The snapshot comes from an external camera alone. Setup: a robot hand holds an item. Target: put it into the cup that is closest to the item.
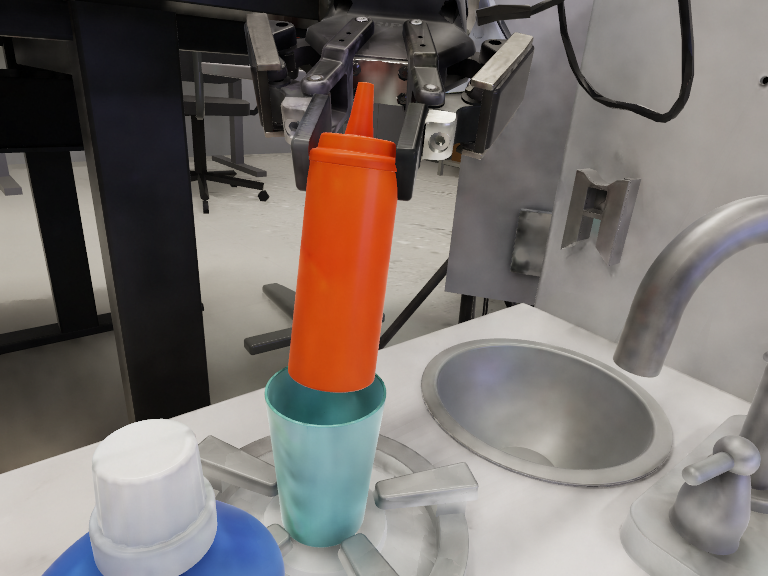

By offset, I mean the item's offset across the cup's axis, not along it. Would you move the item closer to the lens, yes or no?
Yes
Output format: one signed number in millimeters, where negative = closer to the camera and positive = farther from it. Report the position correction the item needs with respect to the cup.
-2
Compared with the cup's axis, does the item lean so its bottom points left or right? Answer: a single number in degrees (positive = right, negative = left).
-4
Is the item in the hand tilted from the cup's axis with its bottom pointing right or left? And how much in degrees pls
left, 4°
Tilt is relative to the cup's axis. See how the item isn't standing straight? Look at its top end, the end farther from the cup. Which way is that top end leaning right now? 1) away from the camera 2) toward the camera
1
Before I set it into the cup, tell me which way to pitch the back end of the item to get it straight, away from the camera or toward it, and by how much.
Toward the camera by 9°
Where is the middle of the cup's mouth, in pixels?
x=326, y=389
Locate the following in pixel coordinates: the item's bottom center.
x=331, y=374
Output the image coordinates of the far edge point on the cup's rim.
x=327, y=359
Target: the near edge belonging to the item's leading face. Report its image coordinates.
x=331, y=393
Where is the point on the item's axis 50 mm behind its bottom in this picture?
x=345, y=253
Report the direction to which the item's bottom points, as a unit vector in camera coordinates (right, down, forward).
[-0.13, 0.97, 0.23]
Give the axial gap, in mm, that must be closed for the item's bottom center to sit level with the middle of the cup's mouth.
5 mm
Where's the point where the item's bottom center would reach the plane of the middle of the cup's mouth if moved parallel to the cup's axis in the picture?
x=331, y=385
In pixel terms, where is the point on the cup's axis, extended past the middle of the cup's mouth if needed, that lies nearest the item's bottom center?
x=326, y=377
